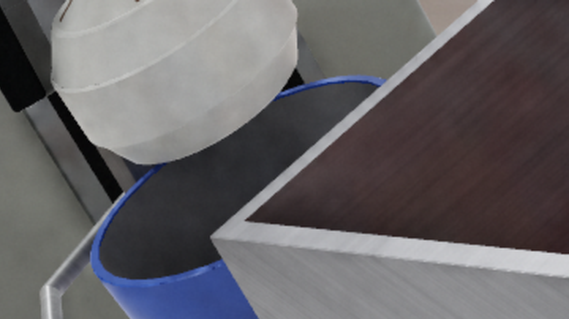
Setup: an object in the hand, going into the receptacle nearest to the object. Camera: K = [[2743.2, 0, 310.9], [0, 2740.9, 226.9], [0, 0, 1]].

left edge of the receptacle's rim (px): (99, 262)
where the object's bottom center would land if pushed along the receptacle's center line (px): (250, 168)
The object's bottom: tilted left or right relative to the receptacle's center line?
right
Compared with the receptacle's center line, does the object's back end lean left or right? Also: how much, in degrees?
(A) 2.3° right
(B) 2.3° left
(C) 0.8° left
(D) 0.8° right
B
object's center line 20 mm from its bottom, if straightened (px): (160, 16)
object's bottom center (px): (213, 106)
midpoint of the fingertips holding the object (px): (157, 19)
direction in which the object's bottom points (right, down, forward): [0.50, 0.77, 0.39]
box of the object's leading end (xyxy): [127, 44, 301, 169]
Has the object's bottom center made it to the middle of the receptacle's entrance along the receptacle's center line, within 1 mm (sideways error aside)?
no
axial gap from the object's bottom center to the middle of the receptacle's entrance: 14 mm
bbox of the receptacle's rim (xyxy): [99, 80, 392, 279]
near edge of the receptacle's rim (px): (276, 232)
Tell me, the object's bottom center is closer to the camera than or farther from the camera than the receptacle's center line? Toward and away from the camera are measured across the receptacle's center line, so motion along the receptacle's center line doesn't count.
farther
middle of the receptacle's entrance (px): (243, 177)
